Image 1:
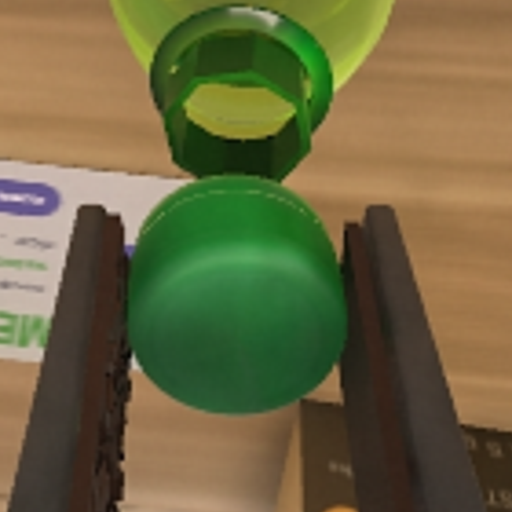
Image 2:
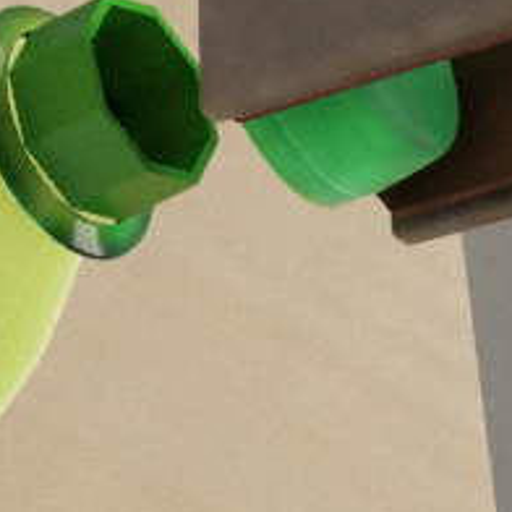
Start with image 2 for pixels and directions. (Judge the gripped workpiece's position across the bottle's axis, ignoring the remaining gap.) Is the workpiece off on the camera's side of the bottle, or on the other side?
the camera's side
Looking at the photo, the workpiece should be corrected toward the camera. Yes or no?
No
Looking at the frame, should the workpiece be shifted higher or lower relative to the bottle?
Higher
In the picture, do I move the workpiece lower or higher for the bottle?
Move it higher in the picture.
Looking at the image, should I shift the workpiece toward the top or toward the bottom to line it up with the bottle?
Shift it toward the top of the image.
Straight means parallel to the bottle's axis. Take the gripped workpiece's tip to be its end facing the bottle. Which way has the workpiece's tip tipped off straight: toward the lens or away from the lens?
Toward the lens, by 7.1°.
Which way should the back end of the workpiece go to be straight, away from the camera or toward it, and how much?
Toward the camera, 7.1 degrees.
